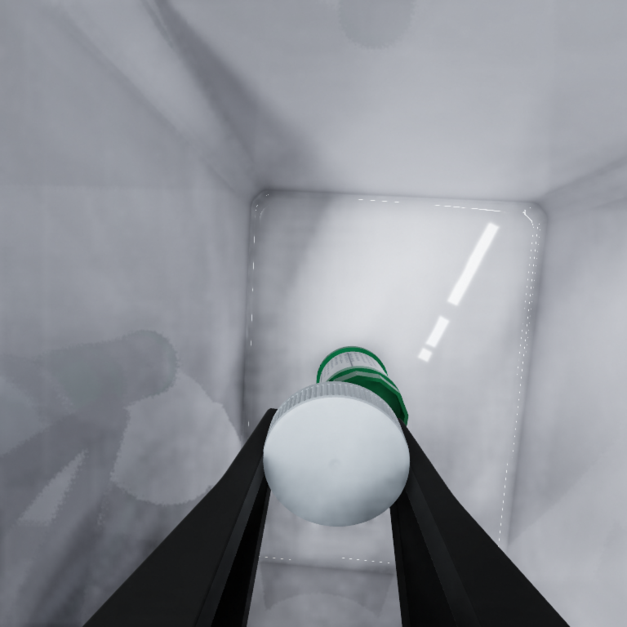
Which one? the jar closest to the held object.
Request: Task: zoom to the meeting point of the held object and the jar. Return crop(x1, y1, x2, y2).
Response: crop(230, 310, 480, 560)
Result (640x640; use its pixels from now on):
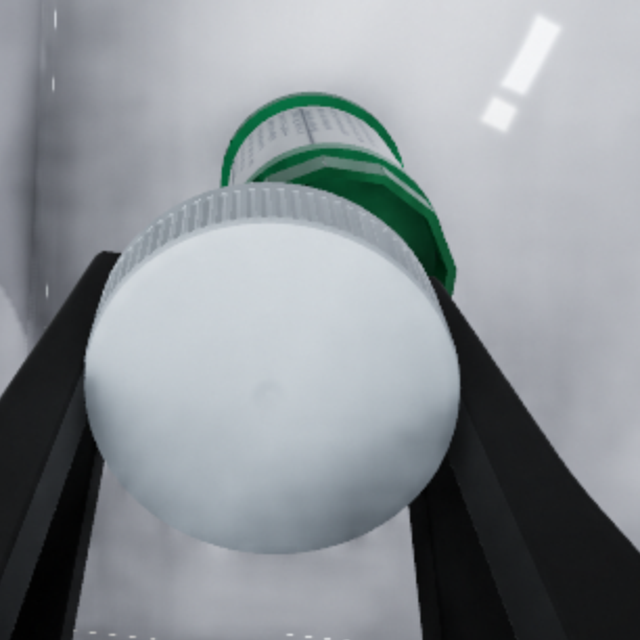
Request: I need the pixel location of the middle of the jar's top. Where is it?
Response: (339, 280)
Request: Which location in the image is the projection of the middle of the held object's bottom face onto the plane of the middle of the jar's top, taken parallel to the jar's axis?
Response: (262, 257)
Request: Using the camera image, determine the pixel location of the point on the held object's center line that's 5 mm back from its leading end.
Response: (268, 371)
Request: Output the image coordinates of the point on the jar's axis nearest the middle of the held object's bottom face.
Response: (364, 373)
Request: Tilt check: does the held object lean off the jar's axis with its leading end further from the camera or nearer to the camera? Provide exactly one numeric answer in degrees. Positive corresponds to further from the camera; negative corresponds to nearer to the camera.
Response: -6.2
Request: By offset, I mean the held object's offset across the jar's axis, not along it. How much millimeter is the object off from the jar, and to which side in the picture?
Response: 11 mm to the left
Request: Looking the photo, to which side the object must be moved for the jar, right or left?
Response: Right
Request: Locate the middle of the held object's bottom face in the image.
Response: (267, 344)
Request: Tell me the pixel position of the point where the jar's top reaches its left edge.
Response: (223, 297)
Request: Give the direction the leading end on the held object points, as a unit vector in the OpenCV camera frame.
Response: [0.05, -0.19, 0.98]
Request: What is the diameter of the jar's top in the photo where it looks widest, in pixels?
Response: 234 px
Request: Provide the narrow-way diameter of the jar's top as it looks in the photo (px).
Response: 220 px
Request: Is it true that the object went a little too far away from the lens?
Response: No
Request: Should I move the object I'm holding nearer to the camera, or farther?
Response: I should move it farther.
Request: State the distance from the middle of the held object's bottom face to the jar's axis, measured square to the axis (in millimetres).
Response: 12 mm
